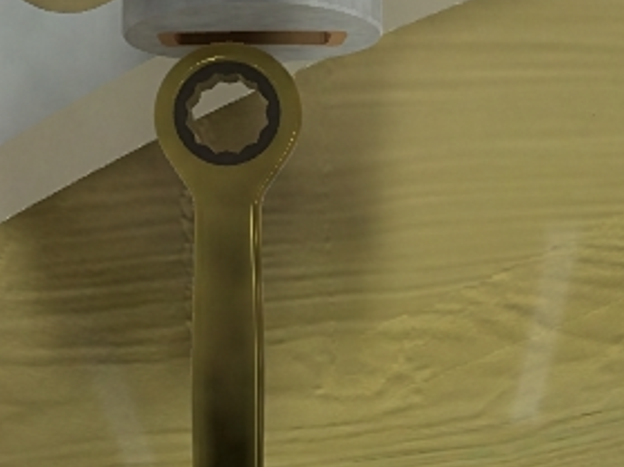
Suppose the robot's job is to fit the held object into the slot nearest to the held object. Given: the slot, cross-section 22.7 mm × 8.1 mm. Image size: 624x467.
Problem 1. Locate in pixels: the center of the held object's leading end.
[228, 45]

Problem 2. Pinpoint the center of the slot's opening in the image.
[252, 38]

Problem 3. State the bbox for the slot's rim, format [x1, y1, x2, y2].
[171, 32, 333, 45]

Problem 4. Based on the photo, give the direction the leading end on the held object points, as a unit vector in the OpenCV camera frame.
[0.00, -0.99, -0.16]

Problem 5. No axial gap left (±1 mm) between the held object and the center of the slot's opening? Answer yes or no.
Yes

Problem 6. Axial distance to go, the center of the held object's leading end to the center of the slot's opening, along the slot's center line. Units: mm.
0.6 mm

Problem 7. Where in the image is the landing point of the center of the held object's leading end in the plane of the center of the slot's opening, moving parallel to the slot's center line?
[228, 41]

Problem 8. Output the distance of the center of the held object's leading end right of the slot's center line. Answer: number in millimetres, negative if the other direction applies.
-3.5

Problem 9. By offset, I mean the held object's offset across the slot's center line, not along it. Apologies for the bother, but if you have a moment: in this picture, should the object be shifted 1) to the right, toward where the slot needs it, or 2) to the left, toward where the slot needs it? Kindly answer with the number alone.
1

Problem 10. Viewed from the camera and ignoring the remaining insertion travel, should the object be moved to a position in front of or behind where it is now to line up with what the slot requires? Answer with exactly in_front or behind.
in_front

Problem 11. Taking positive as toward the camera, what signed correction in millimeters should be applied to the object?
+2.3 mm
